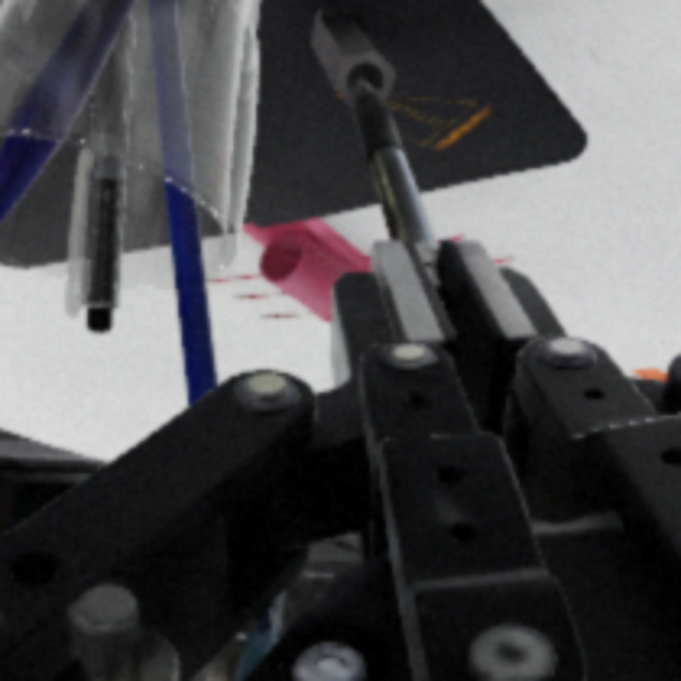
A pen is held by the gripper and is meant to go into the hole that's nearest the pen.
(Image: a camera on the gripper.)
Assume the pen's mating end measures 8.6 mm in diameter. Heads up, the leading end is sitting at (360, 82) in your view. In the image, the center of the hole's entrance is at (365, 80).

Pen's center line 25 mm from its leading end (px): (369, 107)
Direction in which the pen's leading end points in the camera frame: [0.00, -0.33, 0.95]
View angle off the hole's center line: 17°
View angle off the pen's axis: 15°
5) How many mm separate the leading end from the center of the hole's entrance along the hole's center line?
Can't tell exactly at this size: roughly 0 to 30 mm. A closer look would help.
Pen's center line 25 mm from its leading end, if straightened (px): (375, 106)
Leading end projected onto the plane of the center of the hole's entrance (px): (357, 77)
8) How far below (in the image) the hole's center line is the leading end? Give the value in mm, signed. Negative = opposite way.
-0.9
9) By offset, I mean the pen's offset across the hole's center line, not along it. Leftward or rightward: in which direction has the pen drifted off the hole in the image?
Leftward
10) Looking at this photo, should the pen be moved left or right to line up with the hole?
It should be moved right.
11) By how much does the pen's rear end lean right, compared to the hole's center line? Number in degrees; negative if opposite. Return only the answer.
-4
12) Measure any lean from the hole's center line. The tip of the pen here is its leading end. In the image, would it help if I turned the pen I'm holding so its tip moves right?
No
